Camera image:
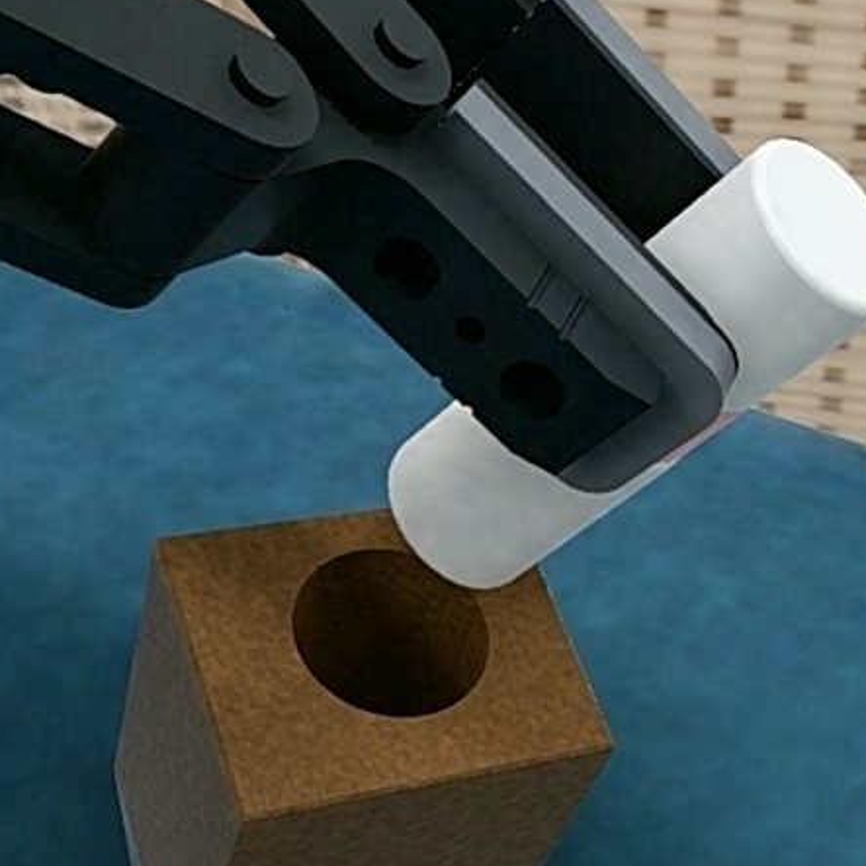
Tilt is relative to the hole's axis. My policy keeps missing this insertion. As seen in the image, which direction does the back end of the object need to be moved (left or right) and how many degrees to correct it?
Left, 23 degrees

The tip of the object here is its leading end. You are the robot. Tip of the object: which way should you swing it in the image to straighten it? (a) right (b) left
a

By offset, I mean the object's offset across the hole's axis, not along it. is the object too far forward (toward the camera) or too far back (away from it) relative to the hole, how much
too far back, 11 mm

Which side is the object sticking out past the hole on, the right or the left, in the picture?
right

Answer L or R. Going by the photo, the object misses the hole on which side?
R

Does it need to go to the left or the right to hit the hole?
left
